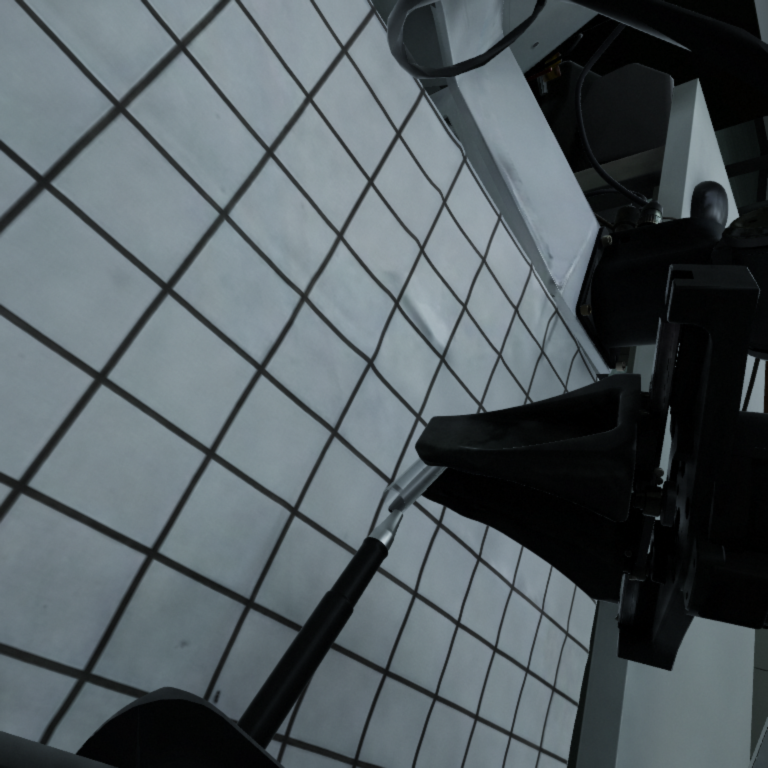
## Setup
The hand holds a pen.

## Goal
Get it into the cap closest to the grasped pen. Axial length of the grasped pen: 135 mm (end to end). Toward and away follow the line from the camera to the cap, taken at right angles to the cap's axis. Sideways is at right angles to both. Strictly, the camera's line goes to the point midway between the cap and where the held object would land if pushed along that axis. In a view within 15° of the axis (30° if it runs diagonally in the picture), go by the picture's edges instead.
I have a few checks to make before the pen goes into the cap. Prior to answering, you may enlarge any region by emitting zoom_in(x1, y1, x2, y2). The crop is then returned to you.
zoom_in(330, 480, 460, 610)
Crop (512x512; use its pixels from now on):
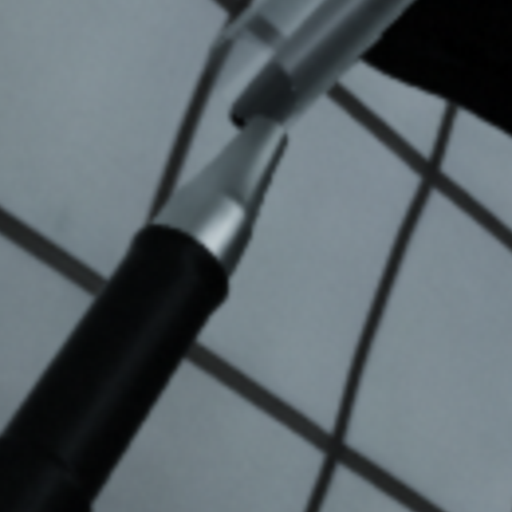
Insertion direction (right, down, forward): [0.59, -0.43, 0.69]
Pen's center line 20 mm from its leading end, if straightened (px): (122, 281)
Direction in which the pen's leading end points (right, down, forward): [0.47, -0.52, 0.71]
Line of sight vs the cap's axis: 54°
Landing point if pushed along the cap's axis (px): (293, 106)
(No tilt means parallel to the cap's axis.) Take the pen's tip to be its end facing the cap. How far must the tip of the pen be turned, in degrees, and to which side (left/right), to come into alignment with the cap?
9 degrees, right
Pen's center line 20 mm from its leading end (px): (152, 308)
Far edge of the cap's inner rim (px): (230, 106)
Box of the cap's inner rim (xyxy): [209, 39, 296, 129]
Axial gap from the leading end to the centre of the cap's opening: 3.4 mm
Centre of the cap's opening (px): (252, 84)
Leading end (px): (270, 129)
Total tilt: 9°
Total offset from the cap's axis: 4.3 mm
